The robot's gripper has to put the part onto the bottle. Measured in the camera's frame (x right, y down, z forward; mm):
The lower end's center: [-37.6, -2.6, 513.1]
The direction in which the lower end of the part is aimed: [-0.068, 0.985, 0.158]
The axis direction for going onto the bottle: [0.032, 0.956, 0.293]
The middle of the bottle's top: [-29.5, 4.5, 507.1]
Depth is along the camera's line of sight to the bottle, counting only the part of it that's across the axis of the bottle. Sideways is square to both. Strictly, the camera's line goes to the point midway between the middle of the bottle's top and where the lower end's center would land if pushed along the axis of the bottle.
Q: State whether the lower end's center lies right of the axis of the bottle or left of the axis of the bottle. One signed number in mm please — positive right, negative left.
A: -7.2
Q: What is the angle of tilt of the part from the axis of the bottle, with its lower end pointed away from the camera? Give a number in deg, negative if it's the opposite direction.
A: -8
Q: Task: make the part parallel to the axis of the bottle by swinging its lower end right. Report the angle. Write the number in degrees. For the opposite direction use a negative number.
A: 6
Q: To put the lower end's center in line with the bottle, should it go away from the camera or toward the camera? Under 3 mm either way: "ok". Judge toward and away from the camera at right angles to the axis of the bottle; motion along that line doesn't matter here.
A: Toward
